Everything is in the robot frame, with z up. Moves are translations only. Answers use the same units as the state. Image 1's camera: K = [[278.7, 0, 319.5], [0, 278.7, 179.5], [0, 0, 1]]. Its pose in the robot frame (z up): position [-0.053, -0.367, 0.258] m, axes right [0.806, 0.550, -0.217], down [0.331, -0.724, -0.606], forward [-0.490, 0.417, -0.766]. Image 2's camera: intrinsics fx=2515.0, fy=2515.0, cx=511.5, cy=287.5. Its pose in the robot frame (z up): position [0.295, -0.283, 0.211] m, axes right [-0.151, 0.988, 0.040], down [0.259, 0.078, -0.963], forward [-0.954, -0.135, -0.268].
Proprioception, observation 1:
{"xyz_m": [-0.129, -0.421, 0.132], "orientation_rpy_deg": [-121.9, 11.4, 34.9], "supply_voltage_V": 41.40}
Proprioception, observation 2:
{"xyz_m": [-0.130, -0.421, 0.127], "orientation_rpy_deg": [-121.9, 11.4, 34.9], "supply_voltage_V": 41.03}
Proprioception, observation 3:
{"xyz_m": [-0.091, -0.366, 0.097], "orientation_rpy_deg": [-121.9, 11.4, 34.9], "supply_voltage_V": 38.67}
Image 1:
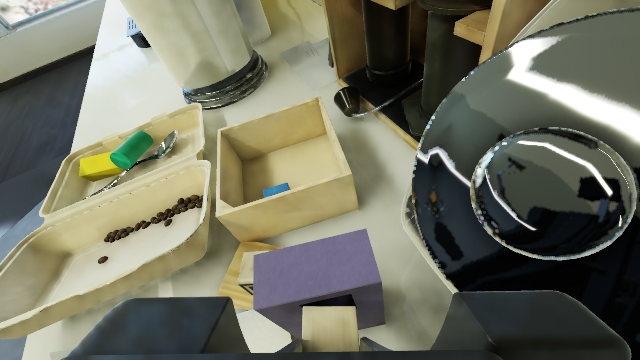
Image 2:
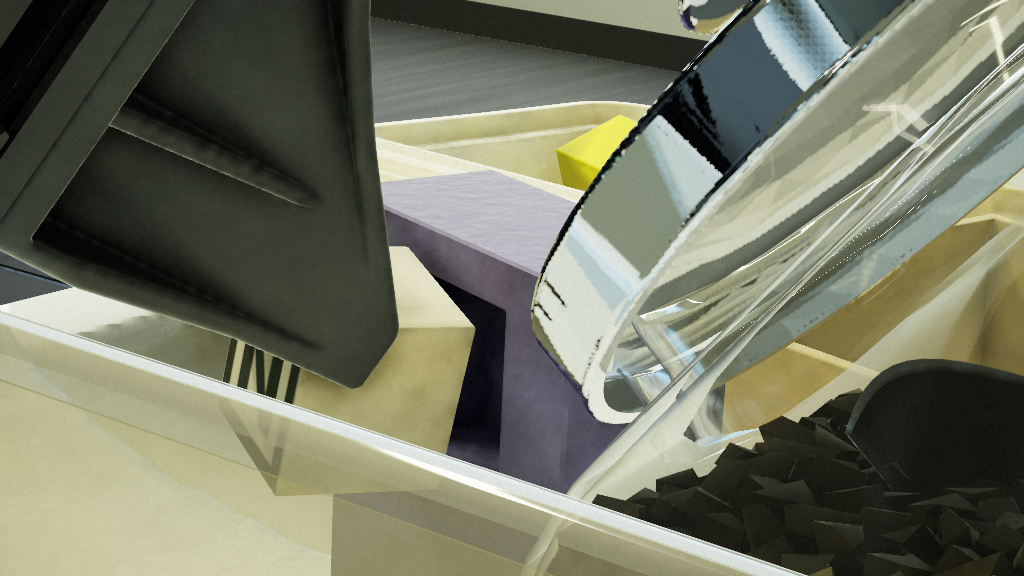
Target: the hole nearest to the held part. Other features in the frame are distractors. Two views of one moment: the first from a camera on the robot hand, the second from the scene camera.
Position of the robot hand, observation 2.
[-0.130, -0.421, 0.127]

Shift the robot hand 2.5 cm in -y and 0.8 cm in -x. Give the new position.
[-0.099, -0.391, 0.097]

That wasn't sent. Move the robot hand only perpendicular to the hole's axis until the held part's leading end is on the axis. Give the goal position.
[-0.090, -0.365, 0.095]
